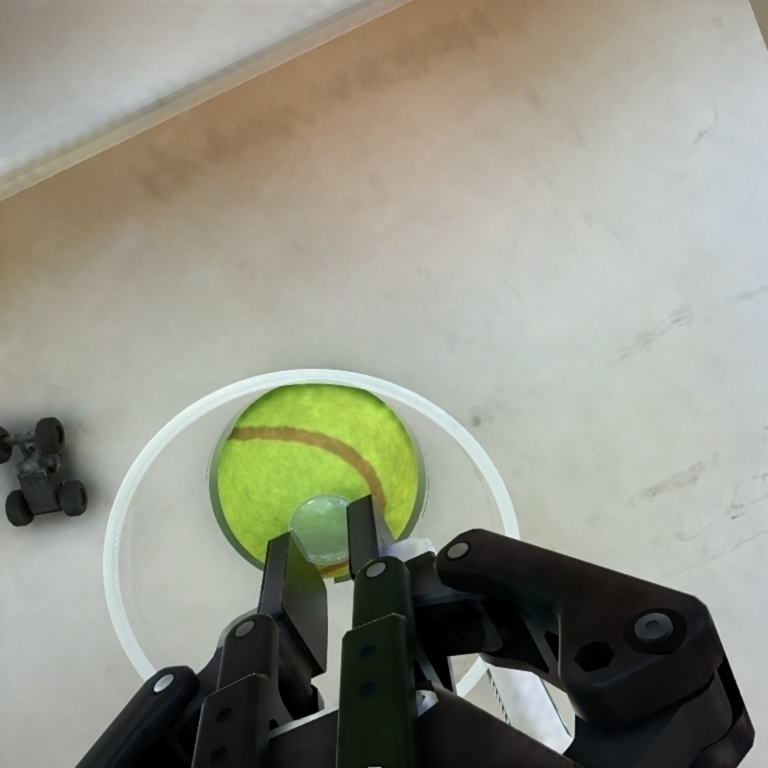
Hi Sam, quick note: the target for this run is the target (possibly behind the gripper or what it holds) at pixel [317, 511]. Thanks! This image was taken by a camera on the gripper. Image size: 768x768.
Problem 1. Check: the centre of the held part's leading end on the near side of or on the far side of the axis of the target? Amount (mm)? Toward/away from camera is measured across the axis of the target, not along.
2 mm to the far side
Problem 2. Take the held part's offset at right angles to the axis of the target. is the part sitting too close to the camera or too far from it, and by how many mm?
too far from the camera, 2 mm
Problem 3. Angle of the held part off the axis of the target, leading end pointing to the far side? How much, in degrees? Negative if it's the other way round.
-6
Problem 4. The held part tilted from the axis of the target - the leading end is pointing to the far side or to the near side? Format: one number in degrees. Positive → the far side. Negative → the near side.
-6
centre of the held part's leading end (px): (326, 524)
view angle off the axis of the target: 20 deg
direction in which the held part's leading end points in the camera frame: [-0.07, -0.28, 0.96]
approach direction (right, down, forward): [-0.08, -0.18, 0.98]
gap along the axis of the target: 6 mm
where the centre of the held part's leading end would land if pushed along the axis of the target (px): (326, 517)
